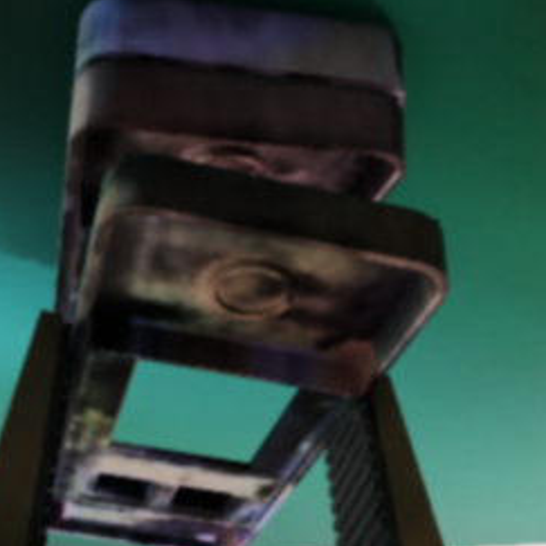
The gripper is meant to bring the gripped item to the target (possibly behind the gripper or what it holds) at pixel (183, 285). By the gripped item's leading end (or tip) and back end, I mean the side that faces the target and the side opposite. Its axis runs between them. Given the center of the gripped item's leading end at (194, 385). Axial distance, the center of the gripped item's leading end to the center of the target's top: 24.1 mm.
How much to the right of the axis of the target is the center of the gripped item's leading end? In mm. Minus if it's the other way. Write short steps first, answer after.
Leading end at (194, 385), target at (183, 285)
Gap along the axis ≈ 24.1 mm
Pushed straight on, it lands at (196, 279)
Its miss has a component of 12.4 px right
Scale that way ≈ 4.52 px/mm
Offset = 12.4 / 4.52 = 2.7 mm
Final answer: 2.7
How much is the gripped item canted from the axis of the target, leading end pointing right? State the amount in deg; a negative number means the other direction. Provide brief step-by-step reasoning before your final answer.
Leading end at (194, 385)
10 mm back along its center line: (191, 426)
If it were straight, that would be at (193, 431)
The difference has a component of 2.3 px left
At about 4.8 px/mm, that's 2.3 / 4.8 = 0.5 mm
Its back end leans asin(0.5 / 10) = 3° that way, so its leading end points right
Final answer: 3
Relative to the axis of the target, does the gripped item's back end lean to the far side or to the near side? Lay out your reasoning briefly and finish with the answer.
If it were straight, the gripped item would be seen about 75° from end-on
It's seen about 59° from end-on
Its back end leans 75 - 59 = 16° to the near side, so its leading end points to the far side
Final answer: Near side
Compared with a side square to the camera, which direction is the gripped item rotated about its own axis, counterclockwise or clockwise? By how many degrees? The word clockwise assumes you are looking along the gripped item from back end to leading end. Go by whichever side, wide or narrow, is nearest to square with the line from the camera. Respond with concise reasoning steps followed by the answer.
Across its leading end, its midline runs from (64, 362) to (318, 407)
Square to the camera, that would run from (64, 376) to (324, 395)
So it's rolled about 11° clockwise
Final answer: Clockwise, 11 deg
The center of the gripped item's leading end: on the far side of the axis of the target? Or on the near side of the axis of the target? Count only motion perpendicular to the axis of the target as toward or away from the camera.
Near side
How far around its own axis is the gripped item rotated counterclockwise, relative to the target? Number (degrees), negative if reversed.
-2
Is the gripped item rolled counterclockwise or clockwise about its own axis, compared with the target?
Clockwise
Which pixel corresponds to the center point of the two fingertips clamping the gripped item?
(207, 371)
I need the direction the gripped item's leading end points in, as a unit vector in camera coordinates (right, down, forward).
[0.06, -0.85, 0.53]
